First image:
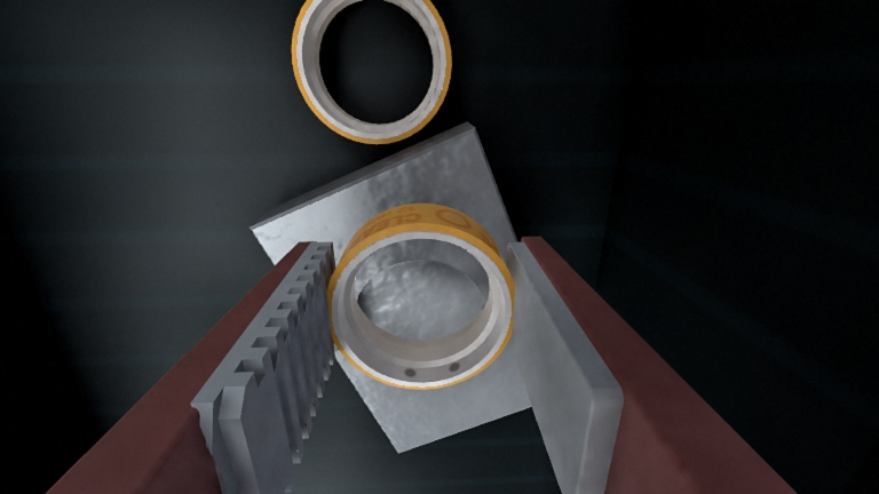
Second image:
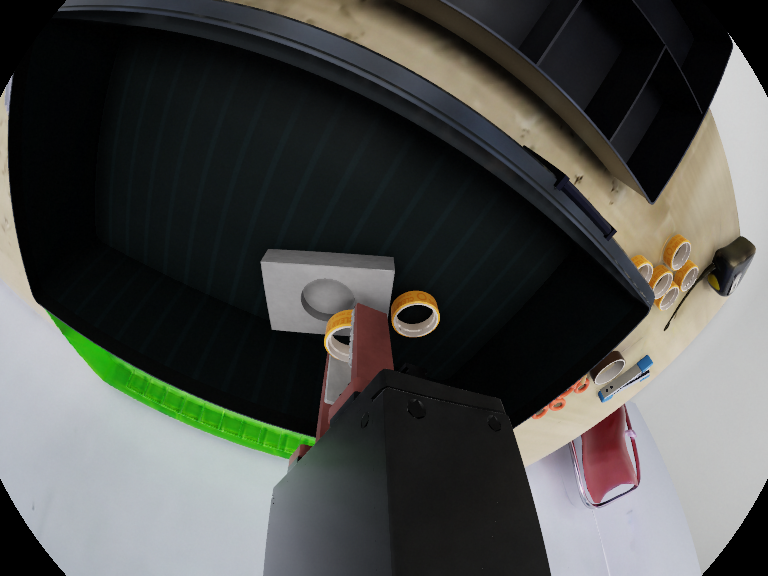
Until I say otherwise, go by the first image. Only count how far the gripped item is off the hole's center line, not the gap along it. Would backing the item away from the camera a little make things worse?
No
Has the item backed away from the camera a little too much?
No
